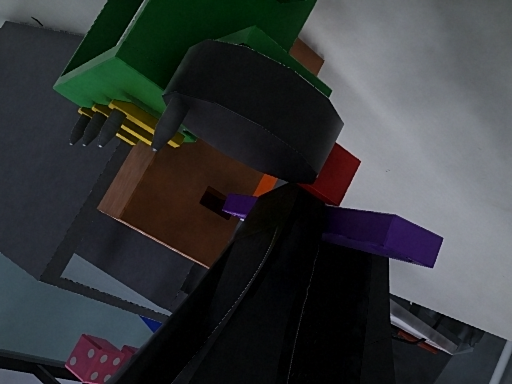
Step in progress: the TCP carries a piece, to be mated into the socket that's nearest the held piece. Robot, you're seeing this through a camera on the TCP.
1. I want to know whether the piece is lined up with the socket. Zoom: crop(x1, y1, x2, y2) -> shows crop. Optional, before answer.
crop(170, 150, 290, 270)
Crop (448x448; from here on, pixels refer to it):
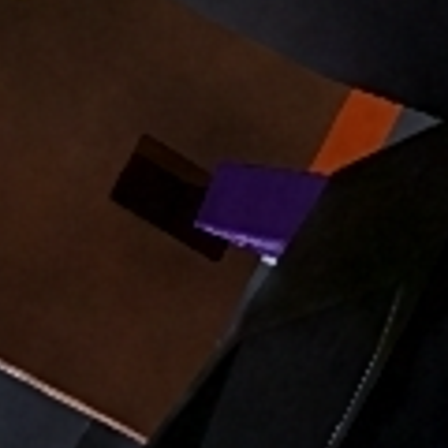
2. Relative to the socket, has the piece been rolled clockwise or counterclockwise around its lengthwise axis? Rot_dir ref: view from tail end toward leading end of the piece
counterclockwise
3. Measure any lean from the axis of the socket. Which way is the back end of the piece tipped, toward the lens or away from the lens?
Toward the lens
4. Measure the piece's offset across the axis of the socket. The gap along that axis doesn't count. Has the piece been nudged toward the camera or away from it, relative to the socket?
Away from it
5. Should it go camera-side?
Yes.
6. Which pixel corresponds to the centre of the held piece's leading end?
(266, 218)
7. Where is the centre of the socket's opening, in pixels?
(181, 198)
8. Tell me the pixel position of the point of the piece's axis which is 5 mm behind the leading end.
(287, 222)
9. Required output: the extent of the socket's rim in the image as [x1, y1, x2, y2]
[107, 131, 252, 264]
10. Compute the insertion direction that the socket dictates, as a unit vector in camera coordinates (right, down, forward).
[-0.49, -0.09, 0.87]
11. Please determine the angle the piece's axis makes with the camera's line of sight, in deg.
22°
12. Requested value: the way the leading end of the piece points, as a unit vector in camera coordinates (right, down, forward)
[-0.39, -0.04, 0.92]
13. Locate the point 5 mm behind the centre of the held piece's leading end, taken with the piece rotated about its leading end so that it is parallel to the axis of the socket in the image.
(293, 225)
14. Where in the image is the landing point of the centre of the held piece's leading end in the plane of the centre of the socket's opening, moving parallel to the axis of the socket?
(220, 206)
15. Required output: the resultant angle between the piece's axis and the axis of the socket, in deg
7°
